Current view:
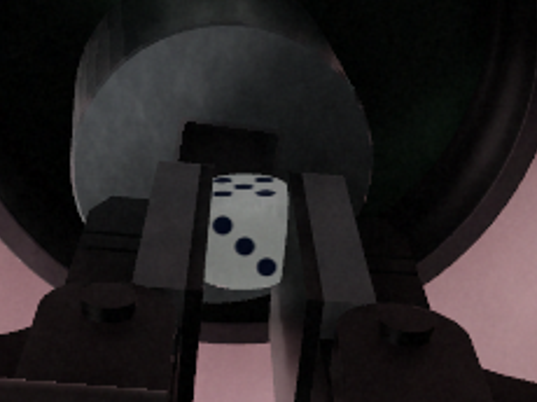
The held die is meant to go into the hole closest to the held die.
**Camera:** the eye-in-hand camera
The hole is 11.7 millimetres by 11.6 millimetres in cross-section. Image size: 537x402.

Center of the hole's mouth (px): (224, 171)
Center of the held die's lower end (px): (243, 215)
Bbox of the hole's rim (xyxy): [170, 121, 279, 219]
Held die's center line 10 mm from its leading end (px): (244, 243)
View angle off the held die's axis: 19°
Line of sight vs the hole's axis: 23°
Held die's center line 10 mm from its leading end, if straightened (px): (252, 252)
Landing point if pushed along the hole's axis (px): (241, 207)
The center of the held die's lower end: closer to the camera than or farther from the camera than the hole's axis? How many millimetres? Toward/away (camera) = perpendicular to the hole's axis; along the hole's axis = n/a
Farther, 5.3 mm
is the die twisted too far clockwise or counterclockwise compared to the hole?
counterclockwise
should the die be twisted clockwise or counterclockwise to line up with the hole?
clockwise
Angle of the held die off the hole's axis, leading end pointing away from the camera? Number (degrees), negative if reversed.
+7
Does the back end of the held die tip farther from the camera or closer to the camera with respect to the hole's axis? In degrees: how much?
Closer, 7°
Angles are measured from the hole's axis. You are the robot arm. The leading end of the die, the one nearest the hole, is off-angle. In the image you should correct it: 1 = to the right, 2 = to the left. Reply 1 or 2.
2
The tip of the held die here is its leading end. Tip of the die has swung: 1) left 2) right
2
